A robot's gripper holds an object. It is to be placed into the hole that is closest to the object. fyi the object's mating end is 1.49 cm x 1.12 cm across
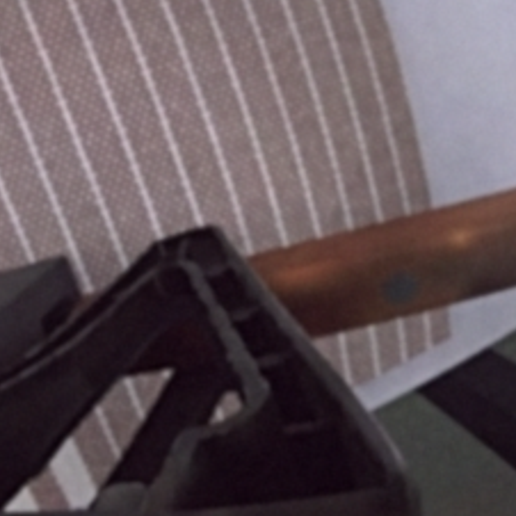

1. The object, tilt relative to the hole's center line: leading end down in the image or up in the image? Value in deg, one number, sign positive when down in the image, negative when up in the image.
1

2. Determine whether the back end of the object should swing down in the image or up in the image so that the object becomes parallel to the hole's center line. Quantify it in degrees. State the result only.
down, 1 deg

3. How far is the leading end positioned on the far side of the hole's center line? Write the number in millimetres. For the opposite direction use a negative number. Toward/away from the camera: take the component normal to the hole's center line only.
1.7

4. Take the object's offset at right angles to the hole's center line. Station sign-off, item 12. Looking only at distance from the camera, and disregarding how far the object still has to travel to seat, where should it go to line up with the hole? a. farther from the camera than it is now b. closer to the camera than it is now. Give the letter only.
b

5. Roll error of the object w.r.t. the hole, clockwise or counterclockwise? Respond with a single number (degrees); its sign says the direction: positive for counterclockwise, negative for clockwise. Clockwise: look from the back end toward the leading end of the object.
12

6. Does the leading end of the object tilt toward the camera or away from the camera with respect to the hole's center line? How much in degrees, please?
0 deg

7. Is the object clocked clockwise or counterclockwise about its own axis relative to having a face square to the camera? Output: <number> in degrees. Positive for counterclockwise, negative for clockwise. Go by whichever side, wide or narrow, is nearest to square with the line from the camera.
35
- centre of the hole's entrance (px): (70, 342)
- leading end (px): (86, 339)
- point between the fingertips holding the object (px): (216, 283)
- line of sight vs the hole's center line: 55 deg
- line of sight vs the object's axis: 57 deg
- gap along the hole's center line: 2.6 mm
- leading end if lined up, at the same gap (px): (81, 340)
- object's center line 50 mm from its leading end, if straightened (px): (347, 290)
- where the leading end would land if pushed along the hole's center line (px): (75, 340)
